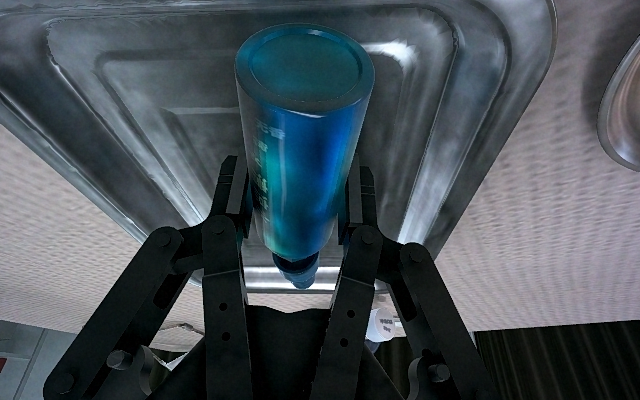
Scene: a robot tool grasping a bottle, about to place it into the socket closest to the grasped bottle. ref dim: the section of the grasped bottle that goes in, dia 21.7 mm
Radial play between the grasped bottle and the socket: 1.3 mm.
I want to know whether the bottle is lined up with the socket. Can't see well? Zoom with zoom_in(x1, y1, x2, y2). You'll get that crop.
zoom_in(220, 170, 350, 300)
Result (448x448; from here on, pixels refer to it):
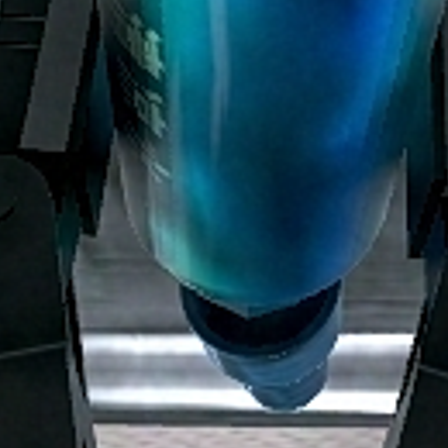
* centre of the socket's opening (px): (260, 280)
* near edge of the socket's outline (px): (278, 344)
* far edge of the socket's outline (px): (242, 220)
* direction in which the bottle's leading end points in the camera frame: [-0.09, 0.52, 0.85]
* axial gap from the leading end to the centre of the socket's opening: 0.0120 m
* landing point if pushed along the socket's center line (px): (261, 281)
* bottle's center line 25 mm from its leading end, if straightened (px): (233, 182)
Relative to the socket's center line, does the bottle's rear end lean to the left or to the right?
right
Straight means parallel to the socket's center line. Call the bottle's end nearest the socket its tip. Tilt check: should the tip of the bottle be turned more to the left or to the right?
right
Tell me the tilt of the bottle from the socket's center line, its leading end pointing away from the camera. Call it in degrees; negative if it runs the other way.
+3
